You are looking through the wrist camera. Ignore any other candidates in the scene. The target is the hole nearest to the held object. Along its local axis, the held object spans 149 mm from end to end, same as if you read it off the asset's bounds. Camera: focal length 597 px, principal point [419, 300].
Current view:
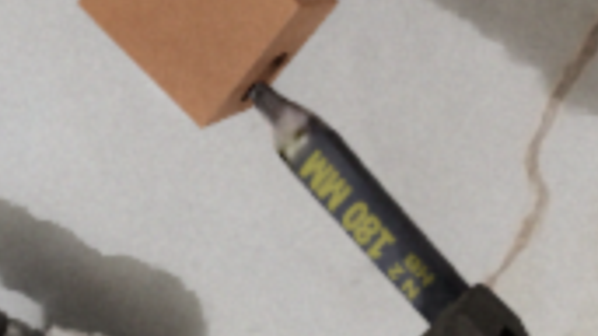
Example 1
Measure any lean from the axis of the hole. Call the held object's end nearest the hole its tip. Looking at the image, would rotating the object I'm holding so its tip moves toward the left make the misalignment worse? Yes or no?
No
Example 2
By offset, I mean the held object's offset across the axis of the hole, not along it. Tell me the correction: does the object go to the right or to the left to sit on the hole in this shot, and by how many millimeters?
To the right, 3.0 millimeters
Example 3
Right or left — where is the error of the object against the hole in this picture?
Left
